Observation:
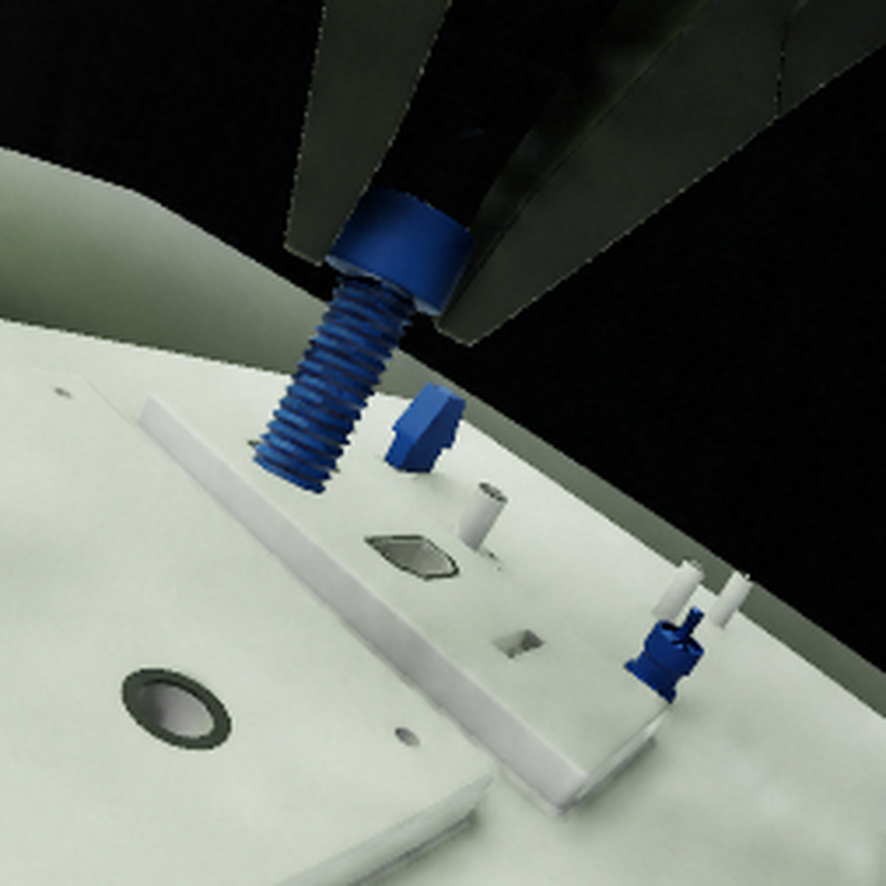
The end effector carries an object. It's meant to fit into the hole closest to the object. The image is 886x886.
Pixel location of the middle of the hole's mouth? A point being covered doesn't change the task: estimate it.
(177, 707)
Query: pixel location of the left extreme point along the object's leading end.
(249, 455)
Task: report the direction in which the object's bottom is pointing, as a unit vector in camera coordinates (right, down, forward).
[-0.45, 0.89, 0.07]
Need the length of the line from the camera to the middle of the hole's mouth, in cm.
9.2 cm
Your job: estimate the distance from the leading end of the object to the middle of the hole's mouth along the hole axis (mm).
28.0 mm
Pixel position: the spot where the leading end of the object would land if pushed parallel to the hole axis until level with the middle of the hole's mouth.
(174, 688)
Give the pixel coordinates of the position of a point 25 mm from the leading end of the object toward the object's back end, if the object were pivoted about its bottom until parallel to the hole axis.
(404, 240)
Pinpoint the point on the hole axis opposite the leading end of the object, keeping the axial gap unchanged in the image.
(292, 490)
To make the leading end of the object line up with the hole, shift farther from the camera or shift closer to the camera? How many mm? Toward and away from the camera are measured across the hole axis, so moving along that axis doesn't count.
closer, 3.1 mm
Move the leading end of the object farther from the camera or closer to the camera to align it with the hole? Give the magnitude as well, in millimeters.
closer, 3.1 mm
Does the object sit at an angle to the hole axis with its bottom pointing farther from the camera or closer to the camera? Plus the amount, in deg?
closer, 10.9°
